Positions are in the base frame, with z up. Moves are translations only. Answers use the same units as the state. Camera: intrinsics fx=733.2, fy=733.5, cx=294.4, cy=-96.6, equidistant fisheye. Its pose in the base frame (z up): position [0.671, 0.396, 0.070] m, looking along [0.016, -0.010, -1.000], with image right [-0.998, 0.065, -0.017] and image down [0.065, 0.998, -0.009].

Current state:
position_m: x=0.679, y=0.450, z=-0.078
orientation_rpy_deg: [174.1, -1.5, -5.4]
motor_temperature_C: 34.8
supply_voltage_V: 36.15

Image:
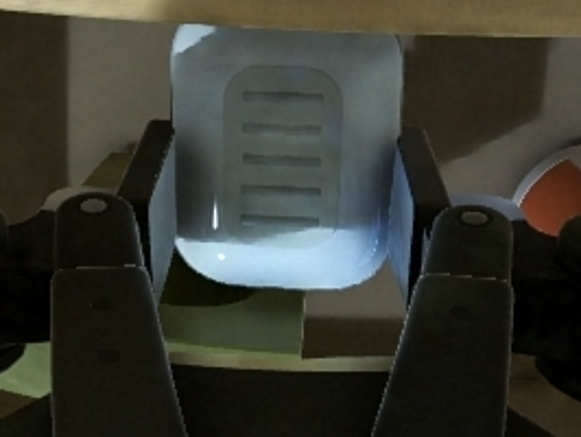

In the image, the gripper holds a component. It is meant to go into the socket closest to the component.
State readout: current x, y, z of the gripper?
x=0.679, y=0.450, z=-0.078

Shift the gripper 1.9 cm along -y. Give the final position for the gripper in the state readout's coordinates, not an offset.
x=0.679, y=0.431, z=-0.078

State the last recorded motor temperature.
34.8 C
